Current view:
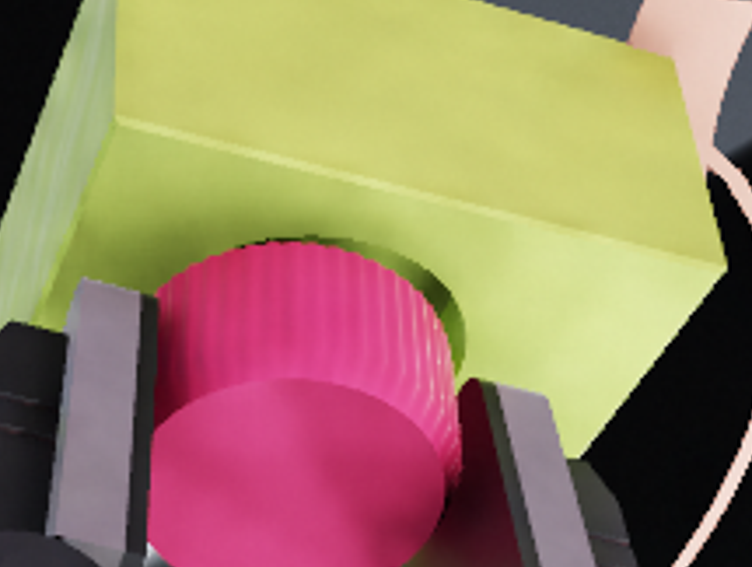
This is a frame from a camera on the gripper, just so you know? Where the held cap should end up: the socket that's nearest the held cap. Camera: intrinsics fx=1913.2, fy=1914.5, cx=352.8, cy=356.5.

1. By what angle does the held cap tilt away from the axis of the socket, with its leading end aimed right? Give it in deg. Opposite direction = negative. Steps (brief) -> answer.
Leading end at (287, 371)
10 mm back along its center line: (287, 447)
If it were straight, that would be at (291, 457)
The difference has a component of 2.9 px left
At about 11.29 px/mm, that's 2.9 / 11.29 = 0.3 mm
Its back end leans asin(0.3 / 10) = 2° that way, so its leading end points right
Answer: 2

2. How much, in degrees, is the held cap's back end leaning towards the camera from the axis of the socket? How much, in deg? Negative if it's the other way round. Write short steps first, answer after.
If it were straight, the held cap would be seen about 50° from end-on
It's seen about 42° from end-on
Its back end leans 50 - 42 = 8° closer to the camera, so its leading end points farther from the camera
Answer: 8

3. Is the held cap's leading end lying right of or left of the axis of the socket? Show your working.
Leading end at (287, 371), socket at (302, 351)
Gap along the axis ≈ 6.5 mm
Pushed straight in, it lands at (284, 319)
Its miss has a component of 16.4 px left
Scale that way ≈ 10.49 px/mm
Offset = 16.4 / 10.49 = 1.6 mm
Answer: left

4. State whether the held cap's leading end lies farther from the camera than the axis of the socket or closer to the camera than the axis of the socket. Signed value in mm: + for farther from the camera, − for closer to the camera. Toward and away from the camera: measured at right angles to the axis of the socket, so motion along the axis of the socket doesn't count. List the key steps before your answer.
Leading end at (287, 371), socket at (302, 351)
Gap along the axis ≈ 6.5 mm
Pushed straight in, it lands at (284, 319)
Its miss has a component of 32.6 px closer to the camera
Scale that way ≈ 6.92 px/mm
Offset = 32.6 / 6.92 = 4.7 mm
Answer: -4.7
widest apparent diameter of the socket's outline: 329 px
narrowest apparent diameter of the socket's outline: 214 px
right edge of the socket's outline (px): (466, 342)
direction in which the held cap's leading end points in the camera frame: [-0.03, -0.66, 0.75]
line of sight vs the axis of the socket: 49 degrees
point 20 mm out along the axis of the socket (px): (312, 520)
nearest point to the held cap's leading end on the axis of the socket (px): (305, 403)
